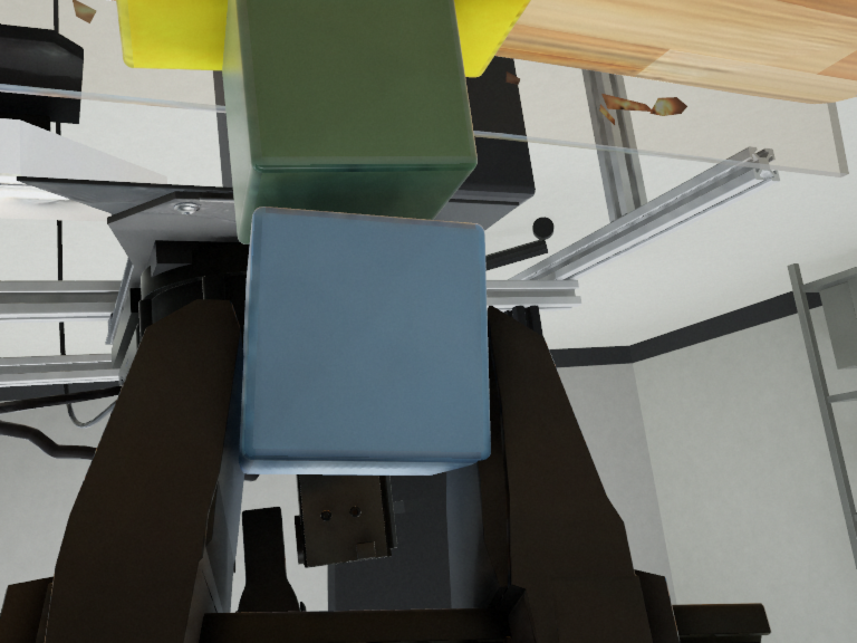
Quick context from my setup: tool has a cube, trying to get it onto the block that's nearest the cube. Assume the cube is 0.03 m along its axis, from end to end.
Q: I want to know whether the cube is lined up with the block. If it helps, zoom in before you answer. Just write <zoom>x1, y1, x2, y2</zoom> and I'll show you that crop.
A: <zoom>110, 90, 560, 540</zoom>
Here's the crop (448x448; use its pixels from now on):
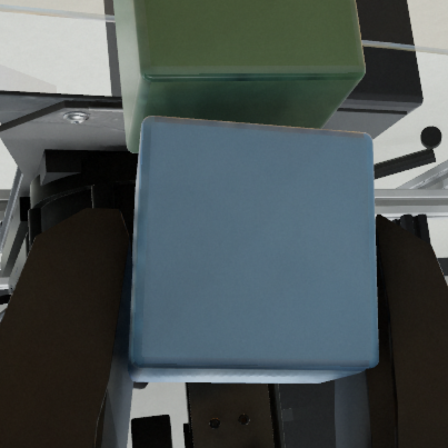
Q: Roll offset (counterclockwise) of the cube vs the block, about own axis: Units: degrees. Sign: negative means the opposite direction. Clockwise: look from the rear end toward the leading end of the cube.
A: 3
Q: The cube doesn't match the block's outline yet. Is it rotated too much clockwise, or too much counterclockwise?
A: It's rotated too much counterclockwise.
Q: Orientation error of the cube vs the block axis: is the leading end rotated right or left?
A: right
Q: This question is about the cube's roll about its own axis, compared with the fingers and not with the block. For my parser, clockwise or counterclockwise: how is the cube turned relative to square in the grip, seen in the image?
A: clockwise
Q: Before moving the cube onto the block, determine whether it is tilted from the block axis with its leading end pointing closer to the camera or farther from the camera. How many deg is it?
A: farther, 1°
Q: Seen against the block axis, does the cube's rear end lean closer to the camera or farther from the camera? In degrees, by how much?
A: closer, 1°
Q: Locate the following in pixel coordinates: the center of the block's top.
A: [238, 119]
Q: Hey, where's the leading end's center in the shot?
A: [244, 158]
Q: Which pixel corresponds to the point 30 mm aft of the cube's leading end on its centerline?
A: [241, 376]
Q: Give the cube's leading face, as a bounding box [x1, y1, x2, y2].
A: [135, 111, 375, 192]
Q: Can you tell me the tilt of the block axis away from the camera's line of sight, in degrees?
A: 70°
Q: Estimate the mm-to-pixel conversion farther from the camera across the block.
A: 2.5
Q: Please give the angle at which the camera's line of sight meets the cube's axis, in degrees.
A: 71°
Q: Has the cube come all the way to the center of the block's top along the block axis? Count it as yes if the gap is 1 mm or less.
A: no
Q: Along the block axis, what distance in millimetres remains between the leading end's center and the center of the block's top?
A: 5.8 mm
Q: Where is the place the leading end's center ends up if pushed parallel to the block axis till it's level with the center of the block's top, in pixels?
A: [240, 118]
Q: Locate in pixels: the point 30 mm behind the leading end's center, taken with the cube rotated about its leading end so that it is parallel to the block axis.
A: [270, 375]
